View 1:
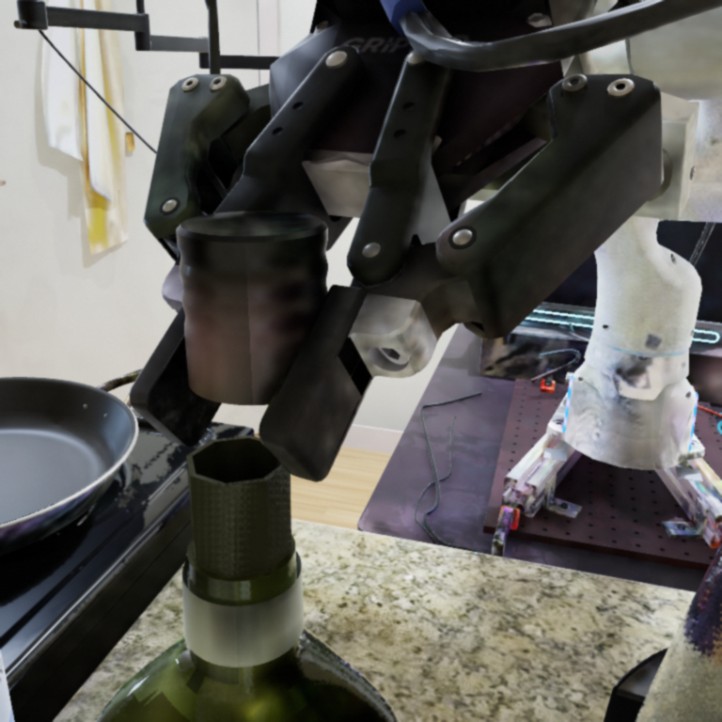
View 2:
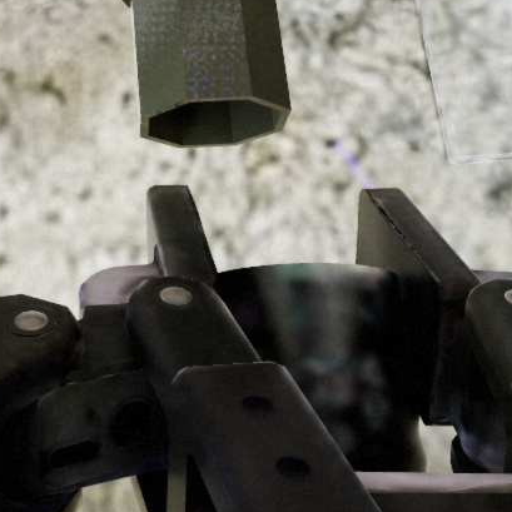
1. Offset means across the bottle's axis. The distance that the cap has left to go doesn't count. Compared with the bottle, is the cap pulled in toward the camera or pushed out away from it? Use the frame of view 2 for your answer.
Pushed out
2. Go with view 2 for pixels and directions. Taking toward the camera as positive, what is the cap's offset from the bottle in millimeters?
-5.8 mm
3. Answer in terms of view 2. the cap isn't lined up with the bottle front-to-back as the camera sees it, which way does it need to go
forward, toward the camera
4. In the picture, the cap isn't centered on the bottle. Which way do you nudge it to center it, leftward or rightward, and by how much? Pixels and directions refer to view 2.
Leftward, 9.6 mm
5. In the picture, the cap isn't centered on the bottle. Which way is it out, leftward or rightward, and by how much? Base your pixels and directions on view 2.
Rightward, 9.6 mm
